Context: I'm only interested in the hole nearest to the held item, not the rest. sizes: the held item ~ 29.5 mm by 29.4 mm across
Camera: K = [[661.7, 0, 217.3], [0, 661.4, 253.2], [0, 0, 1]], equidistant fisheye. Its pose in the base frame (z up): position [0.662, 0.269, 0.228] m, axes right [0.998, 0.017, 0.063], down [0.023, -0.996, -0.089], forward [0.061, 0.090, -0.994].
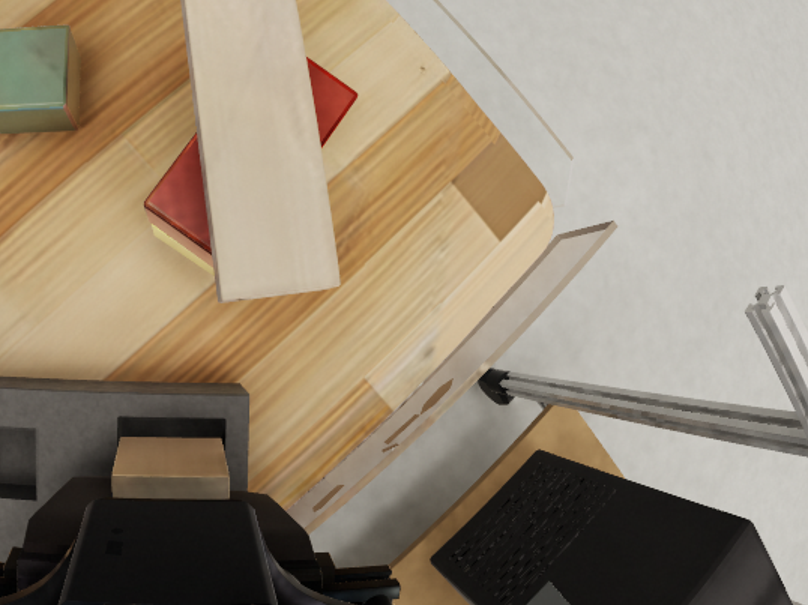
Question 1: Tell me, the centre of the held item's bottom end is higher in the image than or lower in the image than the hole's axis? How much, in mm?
lower, 3 mm

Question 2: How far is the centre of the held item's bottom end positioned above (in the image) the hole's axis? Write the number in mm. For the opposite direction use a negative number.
-3

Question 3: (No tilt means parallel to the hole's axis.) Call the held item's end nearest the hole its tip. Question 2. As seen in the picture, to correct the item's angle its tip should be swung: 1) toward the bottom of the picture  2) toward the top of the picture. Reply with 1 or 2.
1

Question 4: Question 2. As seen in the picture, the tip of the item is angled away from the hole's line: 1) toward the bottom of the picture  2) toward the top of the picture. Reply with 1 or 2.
2

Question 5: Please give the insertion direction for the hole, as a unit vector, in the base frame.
[0.00, 0.00, -1.00]

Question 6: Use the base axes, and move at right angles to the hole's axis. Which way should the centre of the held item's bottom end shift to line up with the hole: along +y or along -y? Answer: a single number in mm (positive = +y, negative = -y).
3

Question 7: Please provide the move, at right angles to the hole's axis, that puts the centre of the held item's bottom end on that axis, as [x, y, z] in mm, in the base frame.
[0.1, 3.1, 0.0]

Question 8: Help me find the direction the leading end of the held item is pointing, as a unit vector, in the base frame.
[-0.01, 0.15, -0.99]

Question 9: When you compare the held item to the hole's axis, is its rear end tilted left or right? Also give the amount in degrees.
0°

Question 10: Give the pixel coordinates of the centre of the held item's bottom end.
(170, 483)

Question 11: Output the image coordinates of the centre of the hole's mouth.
(171, 470)

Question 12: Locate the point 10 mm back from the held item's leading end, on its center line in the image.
(170, 496)

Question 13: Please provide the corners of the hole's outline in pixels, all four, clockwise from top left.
(117, 416), (226, 418), (224, 521), (117, 519)

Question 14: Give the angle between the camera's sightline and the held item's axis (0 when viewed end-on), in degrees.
23°

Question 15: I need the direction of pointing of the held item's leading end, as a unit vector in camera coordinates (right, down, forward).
[-0.07, -0.06, 1.00]

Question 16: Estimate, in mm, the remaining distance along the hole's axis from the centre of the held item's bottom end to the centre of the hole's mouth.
Hard to tell when looking along the axis: about 0 to 21 mm. A side view would help.

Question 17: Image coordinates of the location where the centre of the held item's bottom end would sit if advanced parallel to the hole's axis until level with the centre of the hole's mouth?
(170, 480)
